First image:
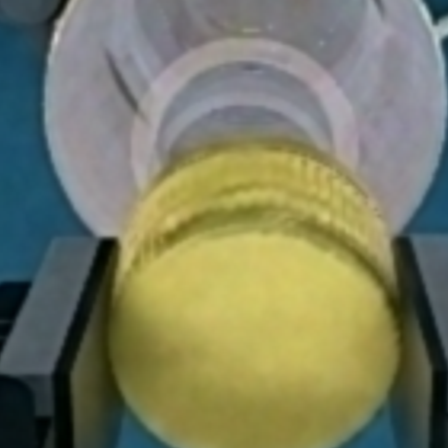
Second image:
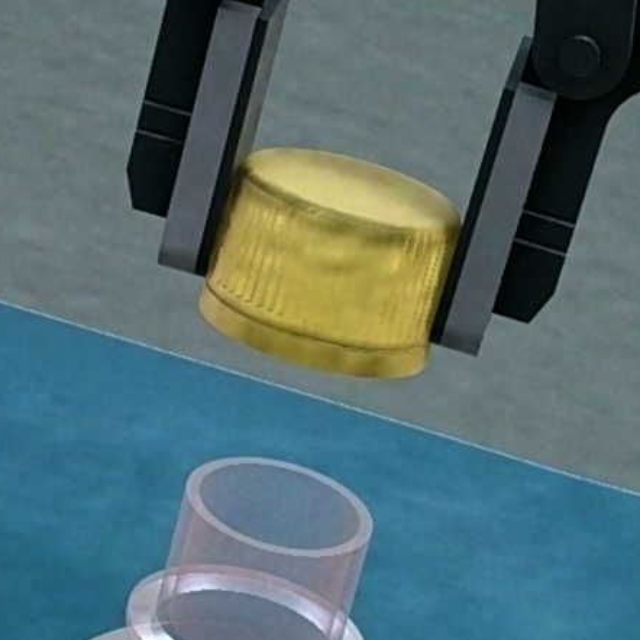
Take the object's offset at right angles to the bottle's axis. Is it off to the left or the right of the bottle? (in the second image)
left
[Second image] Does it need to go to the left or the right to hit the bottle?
right
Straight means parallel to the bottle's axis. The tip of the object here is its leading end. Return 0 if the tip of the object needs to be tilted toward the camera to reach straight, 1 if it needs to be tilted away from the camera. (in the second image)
1
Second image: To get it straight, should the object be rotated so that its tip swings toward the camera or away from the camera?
Away from the camera
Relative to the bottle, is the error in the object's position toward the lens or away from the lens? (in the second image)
Away from the lens
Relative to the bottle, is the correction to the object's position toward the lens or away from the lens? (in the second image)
Toward the lens
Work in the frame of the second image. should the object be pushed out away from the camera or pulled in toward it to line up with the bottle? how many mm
pulled in toward the camera, 2.0 mm
